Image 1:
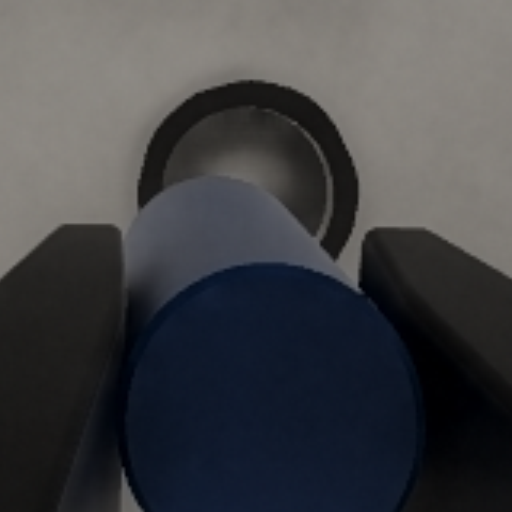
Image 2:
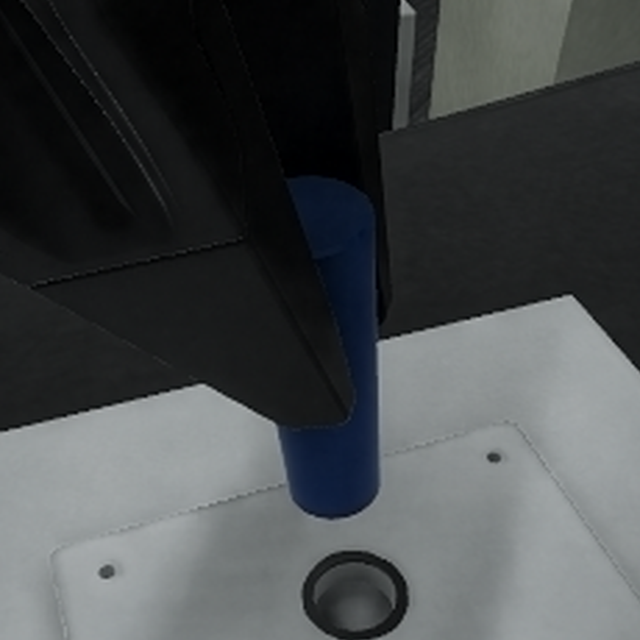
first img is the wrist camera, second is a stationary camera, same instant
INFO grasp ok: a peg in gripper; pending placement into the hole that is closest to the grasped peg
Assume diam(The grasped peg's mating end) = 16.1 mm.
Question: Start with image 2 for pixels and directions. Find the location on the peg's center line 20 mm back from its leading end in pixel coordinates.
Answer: (325, 401)

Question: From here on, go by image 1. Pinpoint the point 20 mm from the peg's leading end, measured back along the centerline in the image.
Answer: (232, 320)

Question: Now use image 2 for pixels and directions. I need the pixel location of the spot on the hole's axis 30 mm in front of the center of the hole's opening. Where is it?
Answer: (358, 501)

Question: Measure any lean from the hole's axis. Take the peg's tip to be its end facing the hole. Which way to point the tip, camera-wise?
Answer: Toward the camera.

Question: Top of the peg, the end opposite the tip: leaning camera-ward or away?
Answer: Camera-ward

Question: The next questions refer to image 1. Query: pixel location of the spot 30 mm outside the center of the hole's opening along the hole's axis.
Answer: (261, 209)

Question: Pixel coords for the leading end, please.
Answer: (214, 275)

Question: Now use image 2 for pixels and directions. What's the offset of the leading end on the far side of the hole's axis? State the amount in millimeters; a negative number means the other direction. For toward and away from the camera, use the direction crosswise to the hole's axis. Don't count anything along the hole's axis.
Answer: 5

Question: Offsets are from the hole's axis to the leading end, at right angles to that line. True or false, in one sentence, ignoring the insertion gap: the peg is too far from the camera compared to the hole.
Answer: True, it is too far from the camera.

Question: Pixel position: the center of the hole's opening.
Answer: (354, 594)

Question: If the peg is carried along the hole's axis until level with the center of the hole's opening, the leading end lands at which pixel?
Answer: (334, 573)

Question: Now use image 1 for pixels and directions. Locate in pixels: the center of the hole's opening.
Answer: (247, 194)

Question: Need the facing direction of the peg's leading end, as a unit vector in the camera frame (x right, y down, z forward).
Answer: [-0.02, 0.11, 0.99]

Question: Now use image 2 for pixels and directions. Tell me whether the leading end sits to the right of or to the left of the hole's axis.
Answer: left

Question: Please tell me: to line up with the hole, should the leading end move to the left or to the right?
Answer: right

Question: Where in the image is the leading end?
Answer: (334, 484)

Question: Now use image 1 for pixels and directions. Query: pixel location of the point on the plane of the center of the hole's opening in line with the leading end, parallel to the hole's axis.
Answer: (209, 248)

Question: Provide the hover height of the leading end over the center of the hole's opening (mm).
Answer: 28

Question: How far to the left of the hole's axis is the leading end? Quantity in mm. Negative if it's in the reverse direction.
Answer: 4
